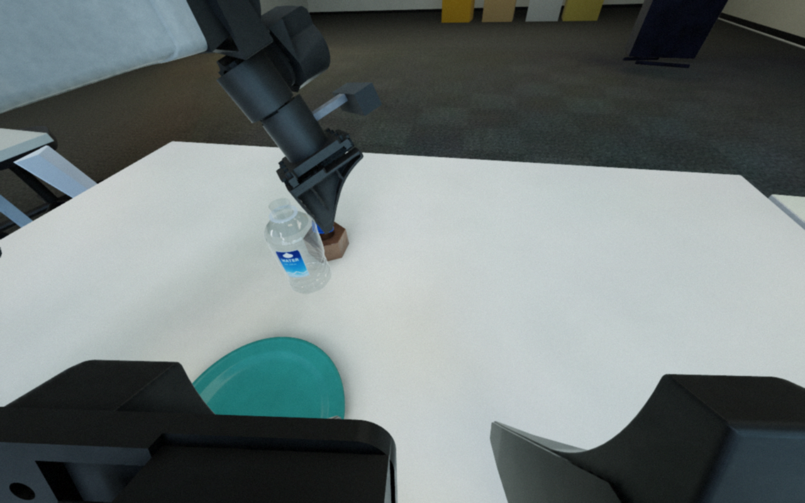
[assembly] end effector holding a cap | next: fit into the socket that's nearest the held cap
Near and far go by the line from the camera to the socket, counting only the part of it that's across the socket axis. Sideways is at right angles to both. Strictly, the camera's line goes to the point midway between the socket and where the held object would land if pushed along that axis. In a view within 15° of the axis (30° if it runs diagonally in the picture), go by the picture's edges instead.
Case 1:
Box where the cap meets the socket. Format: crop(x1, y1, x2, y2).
crop(290, 190, 390, 290)
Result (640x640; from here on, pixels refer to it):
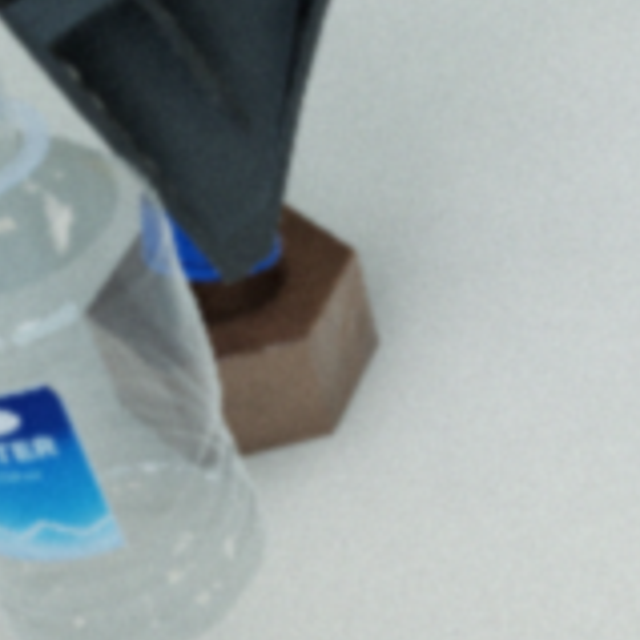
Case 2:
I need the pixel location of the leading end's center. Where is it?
[212, 254]
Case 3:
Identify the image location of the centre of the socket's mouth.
[221, 279]
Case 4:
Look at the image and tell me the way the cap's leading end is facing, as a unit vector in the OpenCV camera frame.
[-0.06, 0.89, 0.45]
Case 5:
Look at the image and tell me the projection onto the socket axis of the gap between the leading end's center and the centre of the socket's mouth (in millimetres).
13 mm
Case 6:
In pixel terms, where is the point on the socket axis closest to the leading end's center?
[208, 238]
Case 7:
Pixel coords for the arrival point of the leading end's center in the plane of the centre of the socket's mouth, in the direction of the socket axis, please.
[225, 295]
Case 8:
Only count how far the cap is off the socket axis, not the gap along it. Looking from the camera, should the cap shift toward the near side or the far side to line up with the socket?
Far side
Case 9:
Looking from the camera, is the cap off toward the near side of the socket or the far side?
Near side
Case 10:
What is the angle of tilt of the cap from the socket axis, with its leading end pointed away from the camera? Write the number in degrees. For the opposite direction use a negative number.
-15.0
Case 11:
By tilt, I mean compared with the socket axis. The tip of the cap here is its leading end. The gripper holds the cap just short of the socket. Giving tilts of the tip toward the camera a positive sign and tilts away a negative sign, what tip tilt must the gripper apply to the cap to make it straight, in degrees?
-15.0°
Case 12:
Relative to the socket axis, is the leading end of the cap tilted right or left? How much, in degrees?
left, 12.2°
